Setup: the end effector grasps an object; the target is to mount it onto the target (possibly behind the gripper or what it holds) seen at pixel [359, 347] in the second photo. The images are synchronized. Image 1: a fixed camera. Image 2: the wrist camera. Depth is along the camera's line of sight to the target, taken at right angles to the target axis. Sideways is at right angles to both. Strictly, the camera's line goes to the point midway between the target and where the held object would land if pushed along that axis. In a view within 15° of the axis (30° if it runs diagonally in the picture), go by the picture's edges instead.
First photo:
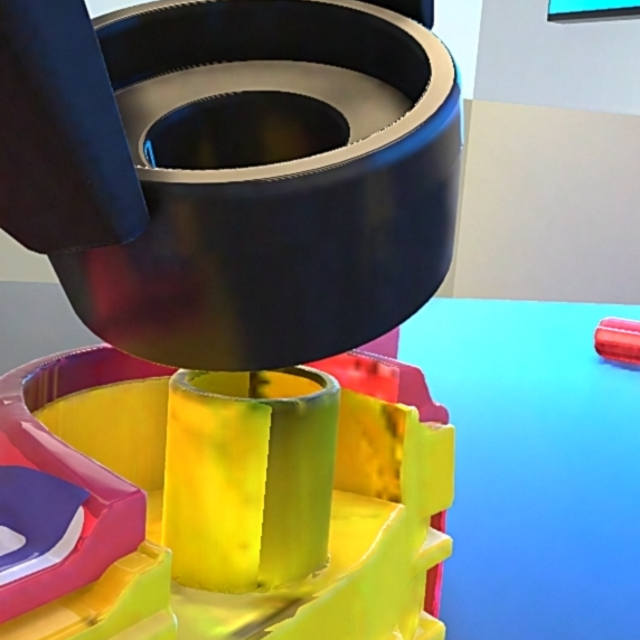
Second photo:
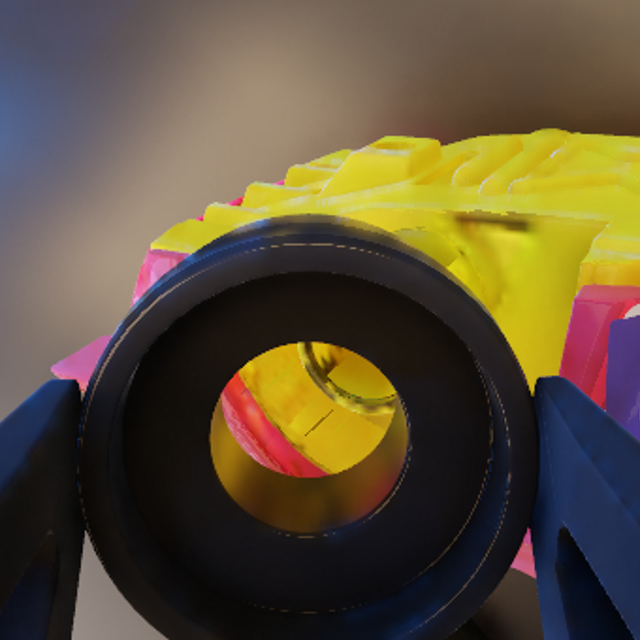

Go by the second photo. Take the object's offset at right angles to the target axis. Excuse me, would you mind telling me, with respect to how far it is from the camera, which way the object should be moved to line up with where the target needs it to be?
Farther from the camera
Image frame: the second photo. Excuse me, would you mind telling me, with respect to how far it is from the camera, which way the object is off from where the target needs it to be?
Too near the camera
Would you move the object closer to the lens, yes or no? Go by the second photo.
No
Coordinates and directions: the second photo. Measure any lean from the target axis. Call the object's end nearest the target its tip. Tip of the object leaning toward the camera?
No
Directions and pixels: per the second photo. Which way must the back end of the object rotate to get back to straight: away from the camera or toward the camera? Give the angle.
Away from the camera, 25°
